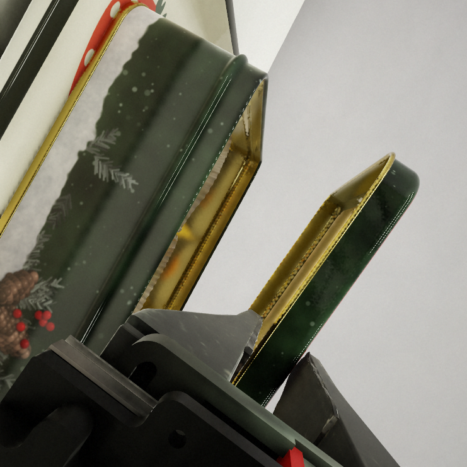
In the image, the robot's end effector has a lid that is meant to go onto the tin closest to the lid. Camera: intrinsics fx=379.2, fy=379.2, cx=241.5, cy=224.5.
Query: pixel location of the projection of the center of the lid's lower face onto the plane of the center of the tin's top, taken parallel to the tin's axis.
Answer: [195, 262]

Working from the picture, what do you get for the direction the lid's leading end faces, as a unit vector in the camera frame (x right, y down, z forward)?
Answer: [-0.81, -0.57, 0.08]

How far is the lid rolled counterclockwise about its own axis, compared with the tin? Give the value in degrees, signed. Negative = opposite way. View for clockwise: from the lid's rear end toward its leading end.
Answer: 2

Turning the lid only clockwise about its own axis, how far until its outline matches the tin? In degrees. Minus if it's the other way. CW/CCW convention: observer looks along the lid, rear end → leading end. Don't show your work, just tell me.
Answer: 2

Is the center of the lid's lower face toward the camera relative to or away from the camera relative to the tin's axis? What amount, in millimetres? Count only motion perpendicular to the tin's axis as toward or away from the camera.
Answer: Can't tell exactly from this view: somewhere between 5.0 mm toward and 15.0 mm away. A closer look or another angle would help.

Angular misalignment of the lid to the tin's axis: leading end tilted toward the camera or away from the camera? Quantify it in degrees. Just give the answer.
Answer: 0 deg

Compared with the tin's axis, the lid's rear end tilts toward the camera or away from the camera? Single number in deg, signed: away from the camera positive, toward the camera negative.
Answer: 0

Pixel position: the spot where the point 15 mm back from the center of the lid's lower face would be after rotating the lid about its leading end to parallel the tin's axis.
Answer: [287, 313]

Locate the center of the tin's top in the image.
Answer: [193, 262]

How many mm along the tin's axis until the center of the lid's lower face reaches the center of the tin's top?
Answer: 46.2 mm

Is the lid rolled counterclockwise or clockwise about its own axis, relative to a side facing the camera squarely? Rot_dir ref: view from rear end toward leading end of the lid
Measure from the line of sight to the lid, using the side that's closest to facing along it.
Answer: Counterclockwise

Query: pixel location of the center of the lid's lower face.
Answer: [264, 300]

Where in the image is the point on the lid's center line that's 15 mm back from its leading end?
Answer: [285, 315]

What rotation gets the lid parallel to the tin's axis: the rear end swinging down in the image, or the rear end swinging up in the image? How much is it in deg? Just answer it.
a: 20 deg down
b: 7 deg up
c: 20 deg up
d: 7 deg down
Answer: b

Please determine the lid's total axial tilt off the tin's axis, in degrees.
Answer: 7 deg
